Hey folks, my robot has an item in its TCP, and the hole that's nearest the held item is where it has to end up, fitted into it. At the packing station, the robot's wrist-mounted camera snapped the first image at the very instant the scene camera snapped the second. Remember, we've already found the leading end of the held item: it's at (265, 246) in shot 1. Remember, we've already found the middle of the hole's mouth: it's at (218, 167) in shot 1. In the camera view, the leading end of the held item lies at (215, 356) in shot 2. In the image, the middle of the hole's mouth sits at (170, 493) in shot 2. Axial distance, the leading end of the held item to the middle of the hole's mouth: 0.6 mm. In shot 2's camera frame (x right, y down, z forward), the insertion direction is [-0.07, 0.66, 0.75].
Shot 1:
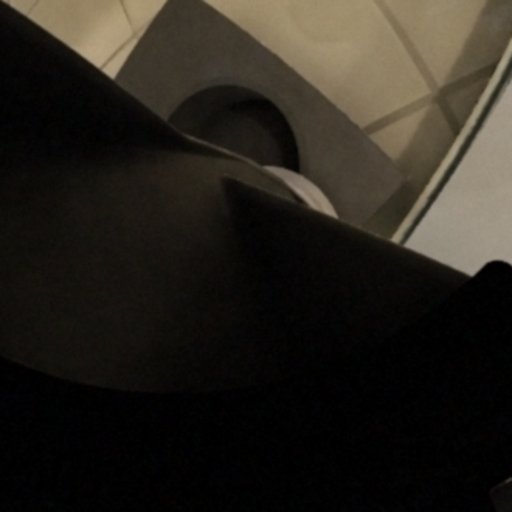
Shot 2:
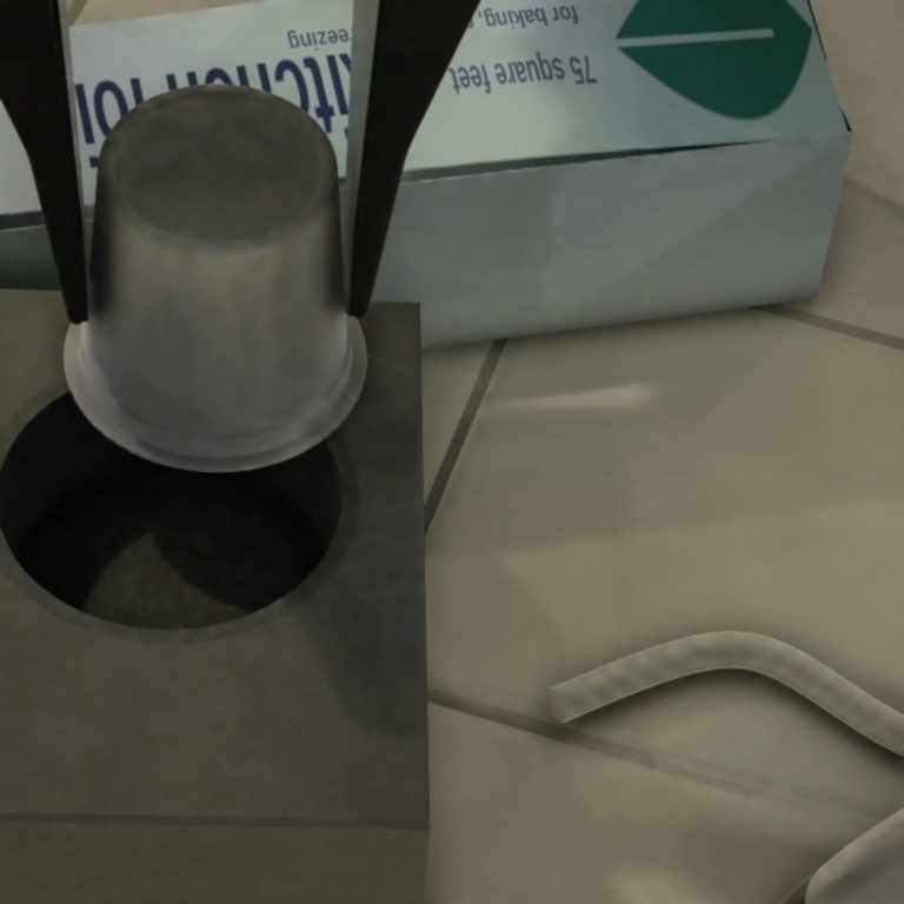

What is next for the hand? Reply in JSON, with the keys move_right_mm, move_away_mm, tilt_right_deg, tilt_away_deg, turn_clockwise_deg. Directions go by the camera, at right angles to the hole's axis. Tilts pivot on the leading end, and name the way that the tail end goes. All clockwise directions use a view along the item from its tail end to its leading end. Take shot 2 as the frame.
{"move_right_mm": -7.5, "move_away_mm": -30.0, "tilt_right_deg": 0, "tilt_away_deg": 1, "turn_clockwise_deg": 0}
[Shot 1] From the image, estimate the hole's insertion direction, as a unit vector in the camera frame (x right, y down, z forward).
[0.43, -0.15, 0.89]
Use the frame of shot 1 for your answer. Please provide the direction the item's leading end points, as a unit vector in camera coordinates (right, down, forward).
[0.44, -0.14, 0.89]
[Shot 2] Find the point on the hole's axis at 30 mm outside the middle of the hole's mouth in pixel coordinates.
(169, 369)
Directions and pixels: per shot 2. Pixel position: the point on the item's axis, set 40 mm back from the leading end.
(218, 190)
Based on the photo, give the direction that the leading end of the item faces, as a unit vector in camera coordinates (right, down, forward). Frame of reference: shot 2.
[-0.07, 0.64, 0.76]
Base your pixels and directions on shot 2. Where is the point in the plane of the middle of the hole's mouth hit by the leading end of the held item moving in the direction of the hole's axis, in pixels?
(215, 359)
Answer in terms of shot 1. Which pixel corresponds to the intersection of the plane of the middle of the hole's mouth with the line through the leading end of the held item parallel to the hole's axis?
(266, 246)
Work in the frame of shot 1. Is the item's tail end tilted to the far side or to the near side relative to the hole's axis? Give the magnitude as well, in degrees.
Far side, 1 degree
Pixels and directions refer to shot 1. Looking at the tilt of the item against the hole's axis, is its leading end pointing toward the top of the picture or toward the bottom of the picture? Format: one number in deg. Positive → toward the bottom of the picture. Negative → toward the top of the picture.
1
